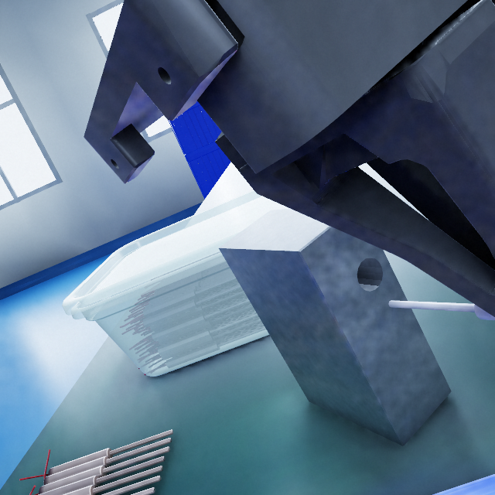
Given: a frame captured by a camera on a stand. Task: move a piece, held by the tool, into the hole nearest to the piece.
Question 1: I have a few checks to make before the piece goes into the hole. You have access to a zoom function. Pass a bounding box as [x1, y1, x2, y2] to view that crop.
[320, 200, 490, 370]
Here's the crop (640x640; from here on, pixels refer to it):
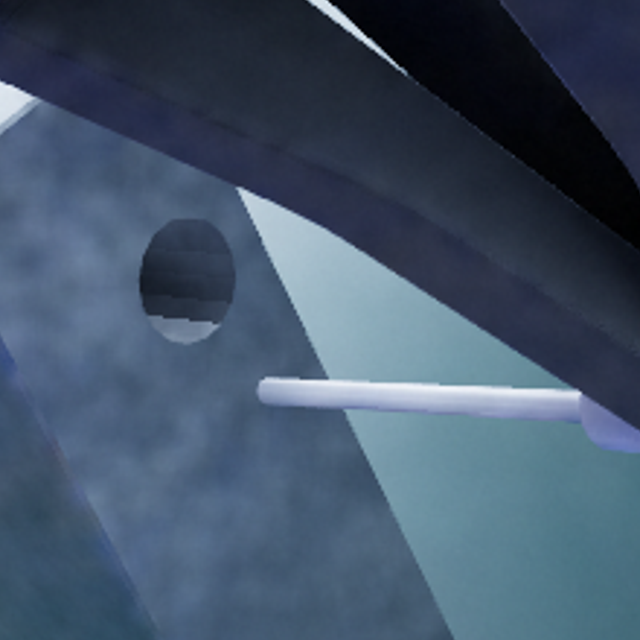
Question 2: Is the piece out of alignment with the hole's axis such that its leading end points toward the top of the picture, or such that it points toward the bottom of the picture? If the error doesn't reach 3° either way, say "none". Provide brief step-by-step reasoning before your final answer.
Leading end at (264, 391)
30 mm back along its center line: (534, 406)
If it were straight, that would be at (551, 435)
The difference has a component of 27.0 px toward the top of the picture
At about 13.3 px/mm, that's 27.0 / 13.3 = 2.0 mm
Its rear end leans asin(2.0 / 30) = 4° that way, so its leading end points toward the bottom of the picture
=> down
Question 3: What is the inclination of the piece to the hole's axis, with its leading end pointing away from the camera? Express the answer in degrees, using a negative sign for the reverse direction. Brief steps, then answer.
Leading end at (264, 391)
30 mm back along its center line: (534, 406)
If it were straight, that would be at (551, 435)
The difference has a component of 17.4 px nearer to the camera
At about 8.83 px/mm, that's 17.4 / 8.83 = 2.0 mm
Its rear end leans asin(2.0 / 30) = 4° that way, so its leading end points further from the camera
=> 4
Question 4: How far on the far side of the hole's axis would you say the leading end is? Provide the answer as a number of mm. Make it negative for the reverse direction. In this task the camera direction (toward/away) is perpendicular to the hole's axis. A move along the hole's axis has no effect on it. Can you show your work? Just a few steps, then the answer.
Leading end at (264, 391), hole at (188, 279)
Gap along the axis ≈ 8.5 mm
Pushed straight in, it lands at (197, 380)
Its miss has a component of 20.8 px further from the camera
Scale that way ≈ 8.13 px/mm
Offset = 20.8 / 8.13 = 2.6 mm
=> 2.6
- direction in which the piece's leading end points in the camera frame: [-0.43, 0.06, 0.90]
